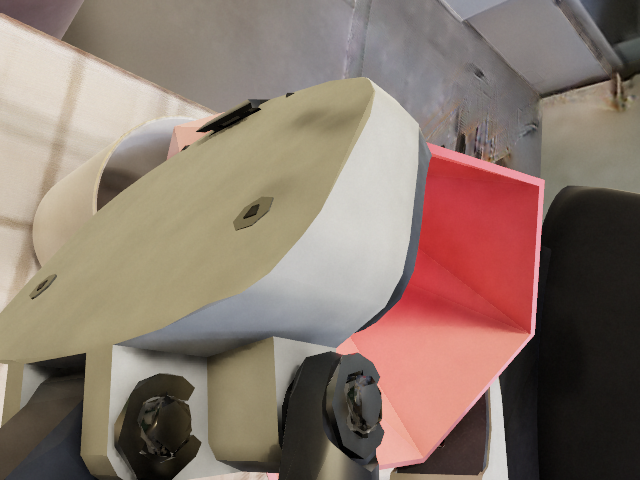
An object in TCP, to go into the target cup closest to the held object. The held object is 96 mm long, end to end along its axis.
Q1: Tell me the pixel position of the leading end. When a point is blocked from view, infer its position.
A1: (235, 183)
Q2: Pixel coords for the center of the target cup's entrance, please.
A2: (195, 212)
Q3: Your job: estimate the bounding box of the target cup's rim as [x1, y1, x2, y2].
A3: [97, 118, 271, 308]
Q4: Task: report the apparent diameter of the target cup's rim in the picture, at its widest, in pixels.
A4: 192 px
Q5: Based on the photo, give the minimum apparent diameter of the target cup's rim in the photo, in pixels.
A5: 171 px
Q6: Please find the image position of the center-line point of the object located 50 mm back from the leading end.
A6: (299, 237)
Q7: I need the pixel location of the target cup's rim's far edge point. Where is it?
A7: (268, 193)
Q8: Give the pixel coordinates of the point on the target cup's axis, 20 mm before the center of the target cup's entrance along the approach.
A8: (224, 206)
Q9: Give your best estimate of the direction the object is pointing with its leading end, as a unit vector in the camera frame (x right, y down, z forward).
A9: [-0.46, -0.36, 0.81]
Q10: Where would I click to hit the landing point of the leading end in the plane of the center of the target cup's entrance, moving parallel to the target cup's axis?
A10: (197, 194)
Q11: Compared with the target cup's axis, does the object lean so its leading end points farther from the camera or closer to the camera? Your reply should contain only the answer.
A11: Farther
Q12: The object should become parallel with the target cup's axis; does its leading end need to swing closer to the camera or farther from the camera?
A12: Closer
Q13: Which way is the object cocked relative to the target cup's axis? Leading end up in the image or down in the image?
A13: Up
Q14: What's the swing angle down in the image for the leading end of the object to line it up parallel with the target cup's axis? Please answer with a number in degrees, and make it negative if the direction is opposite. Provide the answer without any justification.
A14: 21
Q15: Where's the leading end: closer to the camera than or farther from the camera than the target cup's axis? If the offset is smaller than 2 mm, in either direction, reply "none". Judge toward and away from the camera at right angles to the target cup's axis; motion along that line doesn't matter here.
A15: Farther
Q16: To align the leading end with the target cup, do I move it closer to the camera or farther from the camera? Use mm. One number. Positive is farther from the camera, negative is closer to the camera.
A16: -3
